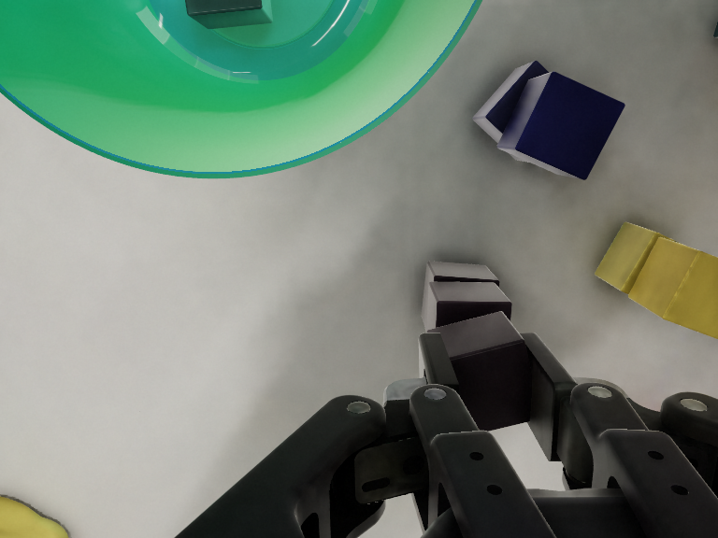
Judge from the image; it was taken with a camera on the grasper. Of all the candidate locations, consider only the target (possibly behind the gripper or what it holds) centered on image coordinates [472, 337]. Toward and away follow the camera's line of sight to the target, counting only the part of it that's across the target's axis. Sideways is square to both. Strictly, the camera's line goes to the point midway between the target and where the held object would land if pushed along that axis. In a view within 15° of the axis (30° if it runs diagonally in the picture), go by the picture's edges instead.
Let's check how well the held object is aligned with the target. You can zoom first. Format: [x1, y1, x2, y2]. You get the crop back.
[400, 290, 560, 450]
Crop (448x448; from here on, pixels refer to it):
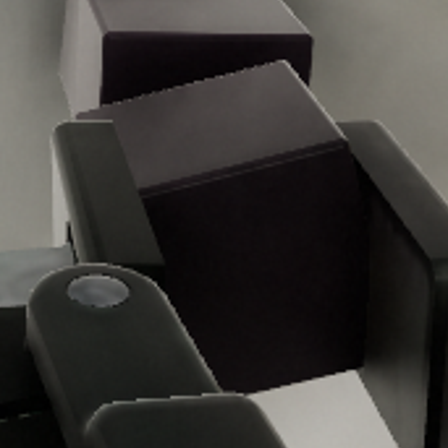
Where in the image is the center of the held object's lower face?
(202, 182)
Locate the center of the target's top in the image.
(203, 133)
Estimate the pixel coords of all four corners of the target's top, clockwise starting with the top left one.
(103, 32), (317, 35), (300, 230), (94, 227)
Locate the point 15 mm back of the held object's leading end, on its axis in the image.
(229, 238)
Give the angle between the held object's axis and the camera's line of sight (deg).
26
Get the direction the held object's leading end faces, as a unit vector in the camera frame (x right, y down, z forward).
[0.01, -0.24, 0.97]
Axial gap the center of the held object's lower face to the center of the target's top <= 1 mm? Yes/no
no
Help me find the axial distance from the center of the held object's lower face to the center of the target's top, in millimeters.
8
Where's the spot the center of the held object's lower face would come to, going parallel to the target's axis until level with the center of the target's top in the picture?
(189, 155)
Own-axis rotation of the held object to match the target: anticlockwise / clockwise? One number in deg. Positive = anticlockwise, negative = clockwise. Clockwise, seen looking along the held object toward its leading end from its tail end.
-16
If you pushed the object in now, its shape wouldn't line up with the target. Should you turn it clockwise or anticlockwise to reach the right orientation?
Turn it clockwise.
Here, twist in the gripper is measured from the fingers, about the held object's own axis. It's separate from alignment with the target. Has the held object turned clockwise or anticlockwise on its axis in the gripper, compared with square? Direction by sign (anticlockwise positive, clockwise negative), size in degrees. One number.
15
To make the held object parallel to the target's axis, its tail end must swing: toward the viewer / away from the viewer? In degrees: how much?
0 degrees
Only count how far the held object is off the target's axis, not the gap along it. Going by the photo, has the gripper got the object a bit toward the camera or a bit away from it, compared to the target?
A bit away from the camera, 2 mm.
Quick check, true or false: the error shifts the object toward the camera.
False
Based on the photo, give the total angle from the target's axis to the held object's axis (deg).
0
